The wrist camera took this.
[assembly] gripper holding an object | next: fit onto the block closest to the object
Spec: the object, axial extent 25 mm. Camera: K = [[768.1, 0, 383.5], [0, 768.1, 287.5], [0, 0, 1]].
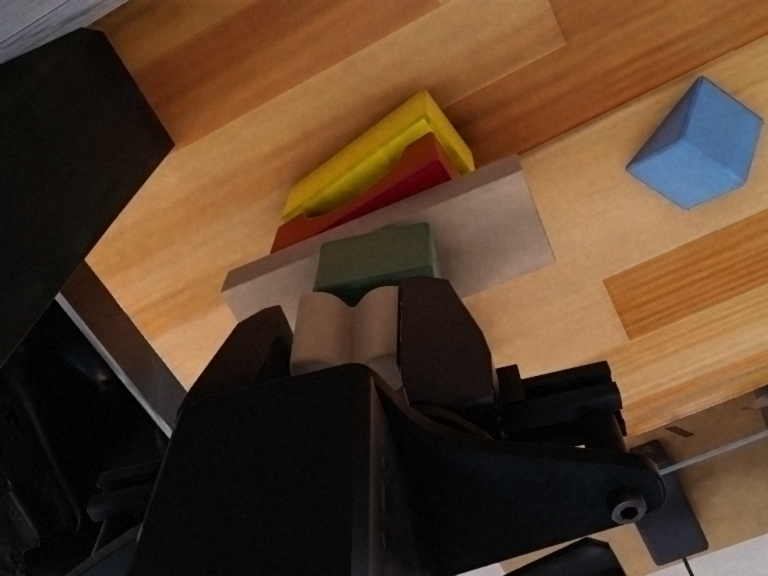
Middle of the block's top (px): [383, 331]
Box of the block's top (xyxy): [310, 268, 452, 390]
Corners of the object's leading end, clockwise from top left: [297, 289], [405, 282], [410, 368], [310, 374]
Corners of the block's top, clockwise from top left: [310, 290], [430, 268], [452, 370], [339, 390]
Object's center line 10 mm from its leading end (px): [355, 357]
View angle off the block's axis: 31°
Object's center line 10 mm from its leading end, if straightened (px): [354, 353]
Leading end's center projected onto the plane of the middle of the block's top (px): [356, 320]
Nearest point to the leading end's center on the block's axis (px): [383, 342]
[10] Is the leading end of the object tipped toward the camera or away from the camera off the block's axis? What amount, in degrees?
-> Toward, 5°
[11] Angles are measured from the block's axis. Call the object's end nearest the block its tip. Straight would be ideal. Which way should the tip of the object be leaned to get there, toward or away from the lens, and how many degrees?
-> Away from the lens, 5°
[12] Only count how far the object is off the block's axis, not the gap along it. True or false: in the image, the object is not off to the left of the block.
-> False
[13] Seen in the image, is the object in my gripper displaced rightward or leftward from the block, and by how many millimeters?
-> Leftward, 6.5 mm
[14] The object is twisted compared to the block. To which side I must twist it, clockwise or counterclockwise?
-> Counterclockwise
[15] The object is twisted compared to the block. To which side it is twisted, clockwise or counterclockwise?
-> Clockwise
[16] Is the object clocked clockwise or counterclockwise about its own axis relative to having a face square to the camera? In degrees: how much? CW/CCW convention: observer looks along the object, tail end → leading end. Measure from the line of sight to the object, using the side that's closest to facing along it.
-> Counterclockwise, 6°
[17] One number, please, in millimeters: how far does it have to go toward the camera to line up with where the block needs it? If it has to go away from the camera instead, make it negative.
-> -2.9 mm
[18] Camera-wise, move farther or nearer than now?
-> Farther
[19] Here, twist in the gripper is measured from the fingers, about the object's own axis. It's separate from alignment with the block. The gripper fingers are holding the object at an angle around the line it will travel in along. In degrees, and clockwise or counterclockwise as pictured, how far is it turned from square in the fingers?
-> 12 degrees, clockwise
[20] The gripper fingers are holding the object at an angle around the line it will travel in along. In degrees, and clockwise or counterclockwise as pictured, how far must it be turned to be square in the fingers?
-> 12 degrees, counterclockwise
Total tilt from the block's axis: 6°
